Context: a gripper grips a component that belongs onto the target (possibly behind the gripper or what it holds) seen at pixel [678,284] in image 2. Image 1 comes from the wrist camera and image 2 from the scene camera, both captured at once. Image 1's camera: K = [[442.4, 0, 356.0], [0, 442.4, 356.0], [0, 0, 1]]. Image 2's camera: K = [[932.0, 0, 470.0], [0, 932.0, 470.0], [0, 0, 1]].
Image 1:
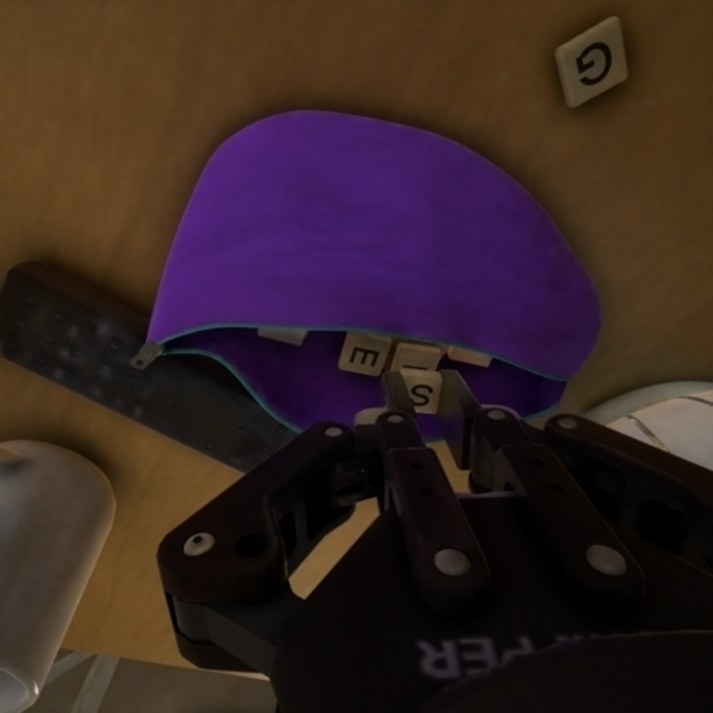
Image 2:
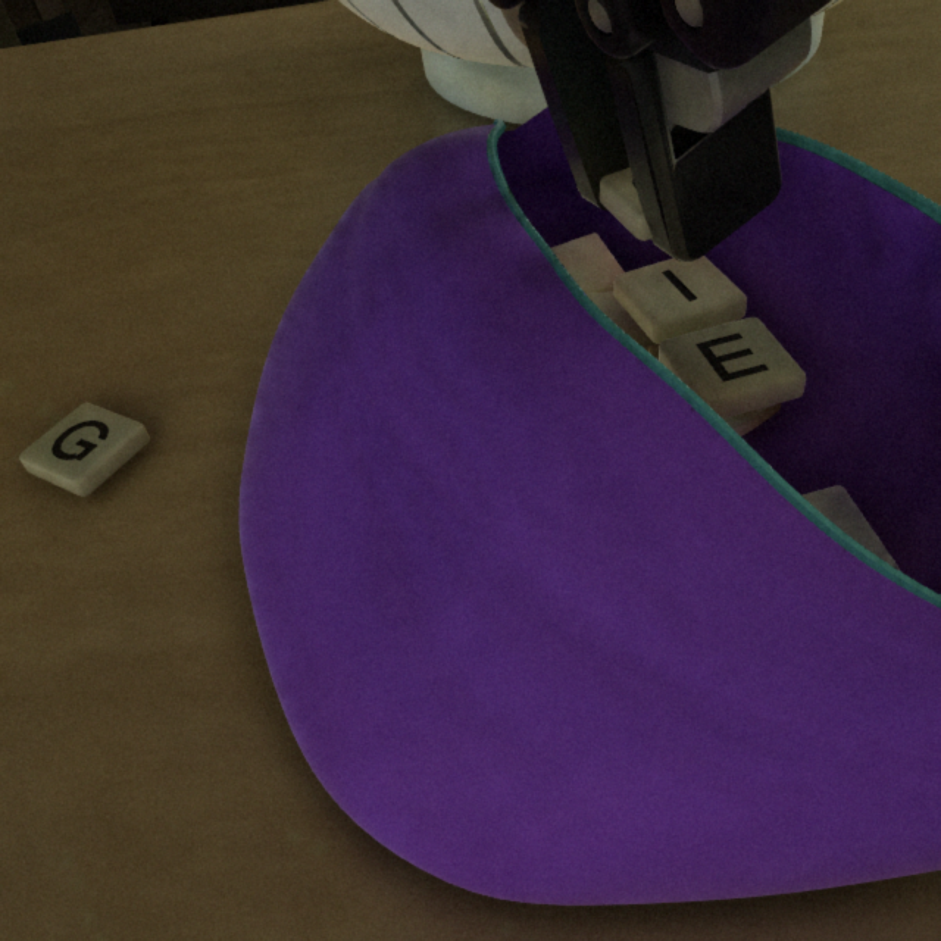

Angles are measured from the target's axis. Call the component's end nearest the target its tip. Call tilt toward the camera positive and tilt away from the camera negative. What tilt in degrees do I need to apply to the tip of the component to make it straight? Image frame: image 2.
-2°
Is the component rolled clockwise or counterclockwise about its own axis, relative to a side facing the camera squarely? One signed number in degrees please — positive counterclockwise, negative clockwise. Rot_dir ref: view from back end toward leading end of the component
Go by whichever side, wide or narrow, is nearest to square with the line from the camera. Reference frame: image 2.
29
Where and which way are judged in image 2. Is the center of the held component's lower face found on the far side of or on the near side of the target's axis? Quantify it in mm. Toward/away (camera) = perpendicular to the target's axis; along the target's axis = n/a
5 mm to the near side
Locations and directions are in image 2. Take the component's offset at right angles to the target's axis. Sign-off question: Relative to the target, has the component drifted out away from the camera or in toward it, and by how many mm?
In toward the camera, 5 mm
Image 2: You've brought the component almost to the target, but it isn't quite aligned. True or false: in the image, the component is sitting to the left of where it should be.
True
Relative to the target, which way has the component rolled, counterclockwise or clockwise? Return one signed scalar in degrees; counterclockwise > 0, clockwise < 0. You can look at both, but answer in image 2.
0
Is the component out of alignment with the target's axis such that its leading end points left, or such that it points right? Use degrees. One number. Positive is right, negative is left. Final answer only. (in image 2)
-3
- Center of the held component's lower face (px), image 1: (418, 387)
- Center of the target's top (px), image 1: (415, 368)
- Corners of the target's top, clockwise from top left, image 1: (399, 347), (442, 353), (430, 387), (389, 382)
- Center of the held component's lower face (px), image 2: (664, 205)
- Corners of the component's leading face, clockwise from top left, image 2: (590, 195), (687, 171), (743, 217), (639, 244)
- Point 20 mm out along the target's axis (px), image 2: (681, 186)
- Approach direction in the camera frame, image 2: [0.13, 0.70, 0.70]
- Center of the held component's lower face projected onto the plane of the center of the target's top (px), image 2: (663, 300)
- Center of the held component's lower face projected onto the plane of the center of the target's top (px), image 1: (411, 358)
